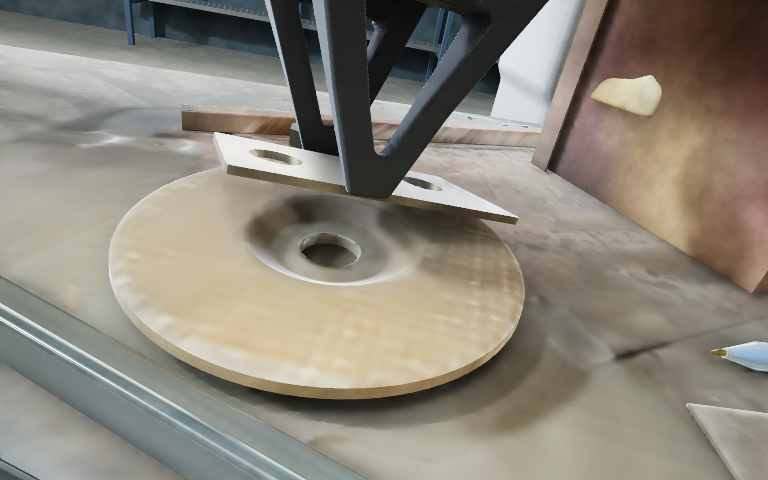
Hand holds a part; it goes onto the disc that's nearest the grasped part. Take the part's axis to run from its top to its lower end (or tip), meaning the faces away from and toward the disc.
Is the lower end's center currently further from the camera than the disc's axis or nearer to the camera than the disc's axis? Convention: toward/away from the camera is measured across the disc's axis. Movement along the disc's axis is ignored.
further

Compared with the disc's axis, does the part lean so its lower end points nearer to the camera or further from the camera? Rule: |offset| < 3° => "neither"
nearer

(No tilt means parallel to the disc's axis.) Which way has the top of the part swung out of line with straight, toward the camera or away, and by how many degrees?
Away from the camera, 11°

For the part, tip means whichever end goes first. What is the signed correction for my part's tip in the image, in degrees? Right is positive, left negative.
5°
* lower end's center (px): [365, 182]
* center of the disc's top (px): [333, 233]
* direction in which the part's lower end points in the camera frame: [-0.26, 0.91, 0.31]
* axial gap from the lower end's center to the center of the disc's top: 15.6 mm
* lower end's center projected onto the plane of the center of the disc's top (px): [359, 217]
